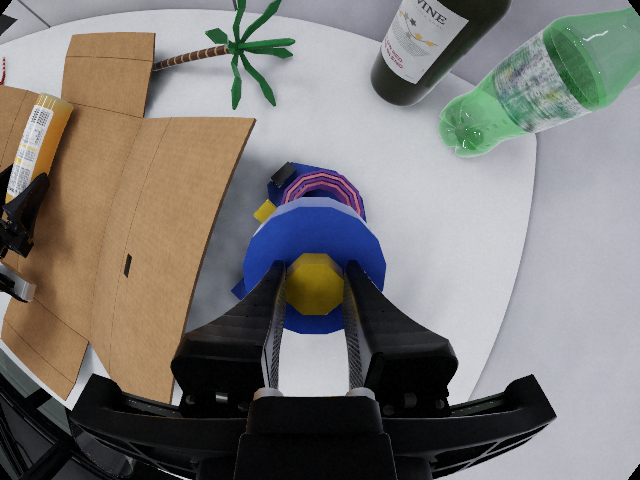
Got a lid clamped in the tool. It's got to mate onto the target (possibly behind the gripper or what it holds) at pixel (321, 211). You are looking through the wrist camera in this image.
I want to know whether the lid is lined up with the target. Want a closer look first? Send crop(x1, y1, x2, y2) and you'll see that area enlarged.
crop(230, 110, 490, 370)
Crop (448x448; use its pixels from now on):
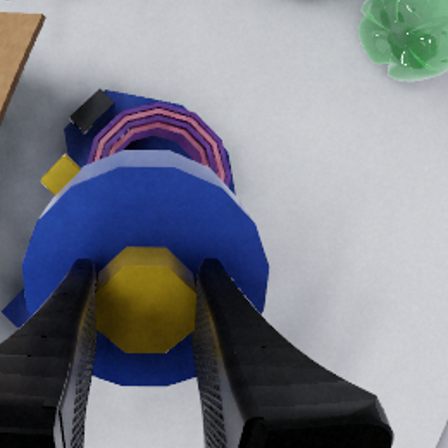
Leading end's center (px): (145,254)
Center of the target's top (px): (158,175)
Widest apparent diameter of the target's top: 147 px
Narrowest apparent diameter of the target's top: 144 px
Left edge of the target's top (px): (83,175)
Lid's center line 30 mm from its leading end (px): (145,295)
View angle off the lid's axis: 22 deg
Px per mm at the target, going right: 2.4
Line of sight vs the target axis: 6 deg
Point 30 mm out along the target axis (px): (165,169)
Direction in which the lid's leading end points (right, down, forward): [-0.02, -0.32, 0.95]

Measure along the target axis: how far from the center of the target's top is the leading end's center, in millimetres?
Unclear from nearly end-on: probably 24 to 45 mm. A side view would settle it.
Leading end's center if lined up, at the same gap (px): (168,166)
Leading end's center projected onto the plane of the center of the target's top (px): (140,244)

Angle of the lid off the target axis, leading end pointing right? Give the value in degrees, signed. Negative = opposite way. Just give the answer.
3

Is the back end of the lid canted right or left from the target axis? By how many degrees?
Left, 3 deg

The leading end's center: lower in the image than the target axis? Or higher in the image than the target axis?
Lower

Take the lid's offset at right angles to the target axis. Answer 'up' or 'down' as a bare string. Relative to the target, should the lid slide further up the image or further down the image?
up

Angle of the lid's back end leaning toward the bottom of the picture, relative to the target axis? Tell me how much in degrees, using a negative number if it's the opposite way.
17

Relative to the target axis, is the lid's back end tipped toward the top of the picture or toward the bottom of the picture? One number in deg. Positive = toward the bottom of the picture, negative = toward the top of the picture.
17
